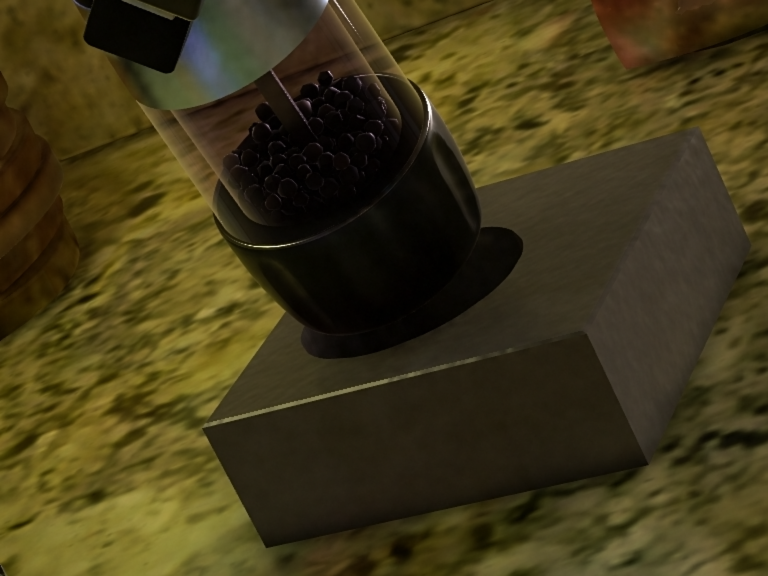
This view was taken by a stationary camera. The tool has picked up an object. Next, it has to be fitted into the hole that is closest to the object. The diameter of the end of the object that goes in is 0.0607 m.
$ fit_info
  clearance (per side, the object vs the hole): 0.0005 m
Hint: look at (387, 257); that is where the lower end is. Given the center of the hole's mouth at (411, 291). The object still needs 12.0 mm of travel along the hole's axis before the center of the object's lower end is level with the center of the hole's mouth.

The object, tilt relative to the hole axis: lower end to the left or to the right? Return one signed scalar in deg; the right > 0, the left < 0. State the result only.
+7
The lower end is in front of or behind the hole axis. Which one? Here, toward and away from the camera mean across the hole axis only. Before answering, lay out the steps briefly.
Lower end at (387, 257), hole at (411, 291)
Gap along the axis ≈ 12.0 mm
Pushed straight in, it lands at (407, 298)
Its miss has a component of 4.3 px toward the viewer
Scale that way ≈ 1.38 px/mm
Offset = 4.3 / 1.38 = 3.1 mm
So: in front
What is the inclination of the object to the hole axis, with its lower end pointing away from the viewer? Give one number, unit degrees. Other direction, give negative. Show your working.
If it were straight, the object would be seen about 71° from end-on
It's seen about 55° from end-on
Its top leans 71 - 55 = 16° toward the viewer, so its lower end points away from the viewer
So: +16
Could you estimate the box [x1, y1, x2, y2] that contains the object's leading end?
[292, 179, 484, 339]
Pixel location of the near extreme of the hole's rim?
(430, 330)
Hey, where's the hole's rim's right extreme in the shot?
(520, 237)
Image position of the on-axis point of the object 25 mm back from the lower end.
(339, 188)
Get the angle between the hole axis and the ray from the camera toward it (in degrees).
70
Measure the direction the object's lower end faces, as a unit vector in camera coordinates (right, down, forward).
[0.46, 0.67, 0.58]
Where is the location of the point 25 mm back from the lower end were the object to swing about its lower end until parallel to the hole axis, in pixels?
(344, 172)
